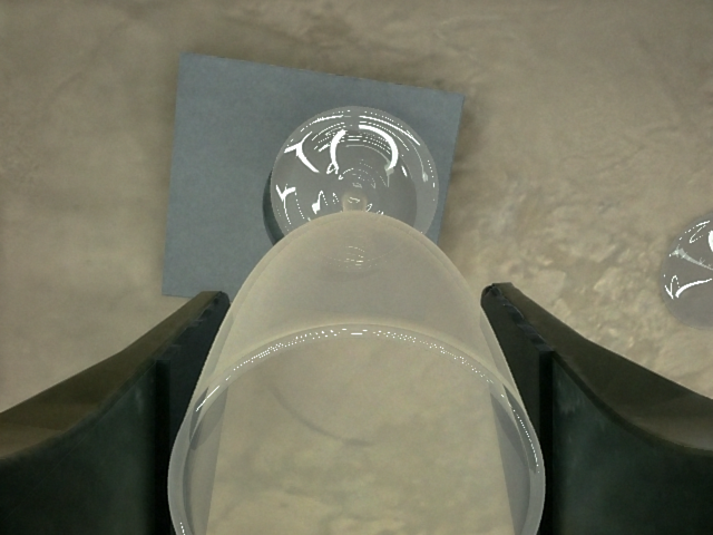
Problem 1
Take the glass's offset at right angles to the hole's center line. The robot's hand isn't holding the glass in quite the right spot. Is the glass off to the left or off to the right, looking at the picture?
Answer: It's off to the right.
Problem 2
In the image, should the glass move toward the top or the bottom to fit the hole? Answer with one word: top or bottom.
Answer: bottom
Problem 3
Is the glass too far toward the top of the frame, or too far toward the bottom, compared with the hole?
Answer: Too far toward the top
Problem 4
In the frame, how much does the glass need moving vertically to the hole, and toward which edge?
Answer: 12.8 mm, toward the bottom edge
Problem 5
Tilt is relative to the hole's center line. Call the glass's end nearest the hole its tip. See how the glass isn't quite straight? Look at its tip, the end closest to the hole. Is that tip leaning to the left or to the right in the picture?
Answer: Right
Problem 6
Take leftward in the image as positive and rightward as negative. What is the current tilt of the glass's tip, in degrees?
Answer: -7°
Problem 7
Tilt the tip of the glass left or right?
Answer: Left
